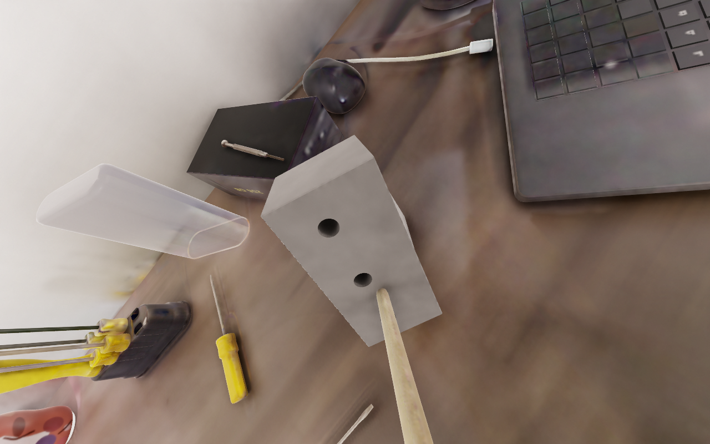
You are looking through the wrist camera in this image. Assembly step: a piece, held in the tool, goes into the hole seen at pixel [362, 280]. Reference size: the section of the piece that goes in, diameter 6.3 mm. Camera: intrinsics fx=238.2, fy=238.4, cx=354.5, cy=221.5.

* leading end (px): (381, 290)
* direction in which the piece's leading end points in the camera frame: [-0.09, -0.50, 0.86]
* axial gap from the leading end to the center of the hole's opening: 0.5 mm
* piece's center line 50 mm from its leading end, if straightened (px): (426, 419)
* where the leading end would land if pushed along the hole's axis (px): (381, 289)
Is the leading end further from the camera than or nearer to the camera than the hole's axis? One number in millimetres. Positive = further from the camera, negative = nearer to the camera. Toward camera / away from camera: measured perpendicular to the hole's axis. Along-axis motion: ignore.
9.3
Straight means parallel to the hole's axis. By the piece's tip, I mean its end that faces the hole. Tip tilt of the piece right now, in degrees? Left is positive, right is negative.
-4°
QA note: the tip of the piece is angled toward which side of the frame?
Right
